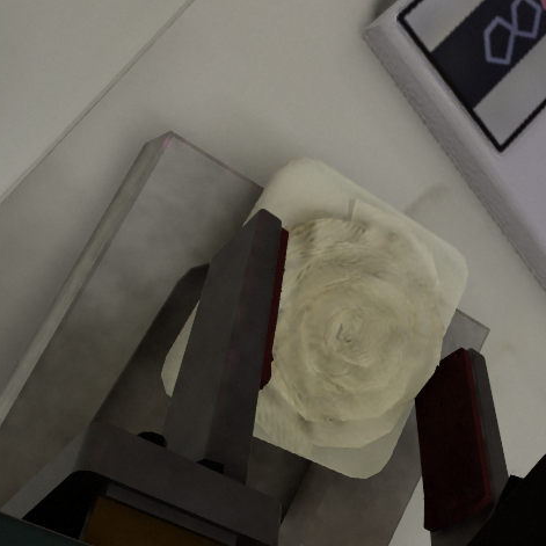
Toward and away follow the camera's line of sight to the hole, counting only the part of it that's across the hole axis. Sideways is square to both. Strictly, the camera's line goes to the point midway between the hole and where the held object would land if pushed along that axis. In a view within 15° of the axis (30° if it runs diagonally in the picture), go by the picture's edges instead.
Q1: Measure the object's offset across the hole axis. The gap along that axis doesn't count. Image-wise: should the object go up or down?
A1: Down

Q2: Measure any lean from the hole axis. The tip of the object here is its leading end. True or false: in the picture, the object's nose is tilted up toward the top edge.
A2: False

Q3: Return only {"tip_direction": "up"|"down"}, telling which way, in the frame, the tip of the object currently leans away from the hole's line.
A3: {"tip_direction": "down"}
